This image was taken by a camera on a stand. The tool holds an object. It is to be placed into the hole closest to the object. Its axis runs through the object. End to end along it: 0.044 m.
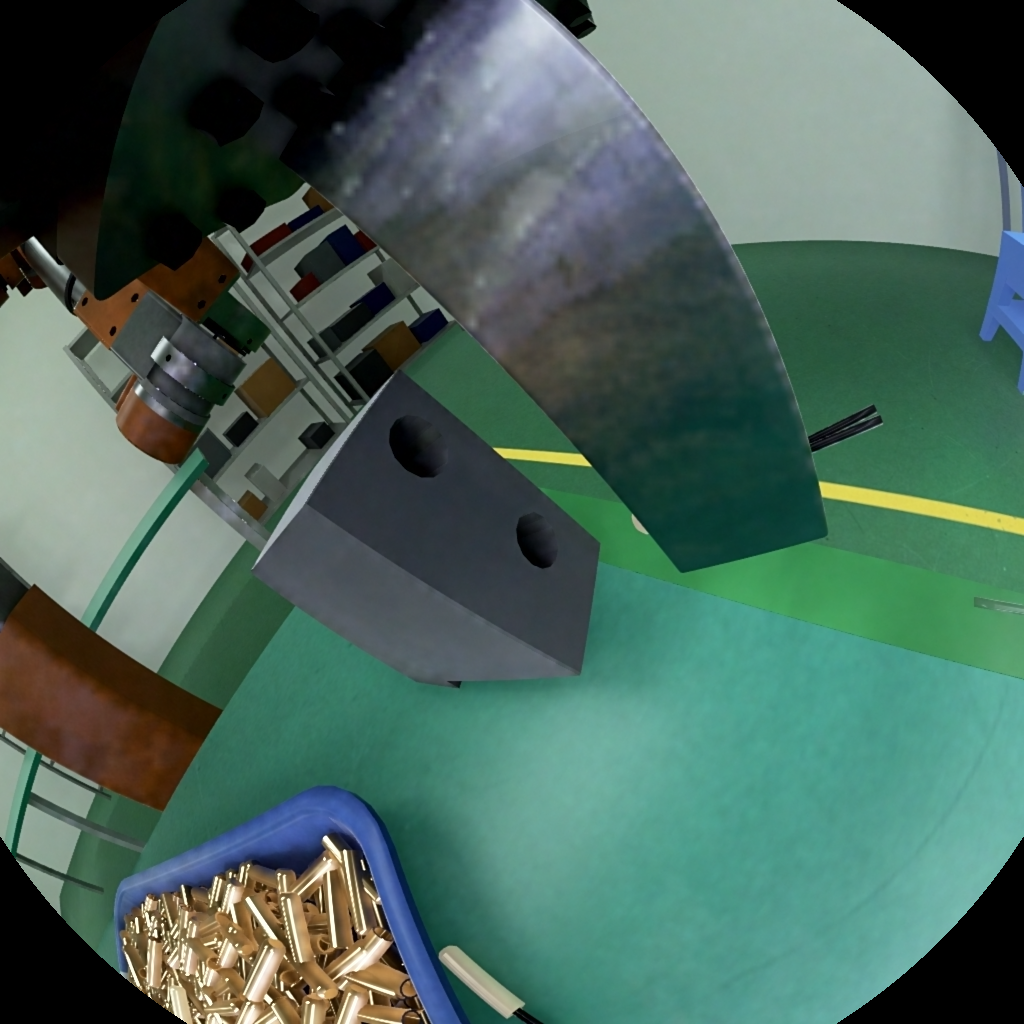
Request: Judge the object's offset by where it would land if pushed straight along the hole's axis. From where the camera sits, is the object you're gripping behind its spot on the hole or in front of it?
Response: Behind
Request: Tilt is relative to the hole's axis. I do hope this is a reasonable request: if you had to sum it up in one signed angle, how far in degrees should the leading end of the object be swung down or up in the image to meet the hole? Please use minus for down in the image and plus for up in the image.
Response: +3°
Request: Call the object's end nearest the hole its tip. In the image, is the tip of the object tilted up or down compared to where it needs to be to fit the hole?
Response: down
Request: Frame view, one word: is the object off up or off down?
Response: down
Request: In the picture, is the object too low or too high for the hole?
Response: It's too low in the picture.
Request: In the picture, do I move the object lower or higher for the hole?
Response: Move it higher in the picture.
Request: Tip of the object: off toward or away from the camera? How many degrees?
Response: Away, 3°
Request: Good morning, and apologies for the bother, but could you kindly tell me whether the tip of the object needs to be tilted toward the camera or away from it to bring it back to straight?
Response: Toward
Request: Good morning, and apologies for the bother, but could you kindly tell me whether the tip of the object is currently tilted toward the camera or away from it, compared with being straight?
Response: Away
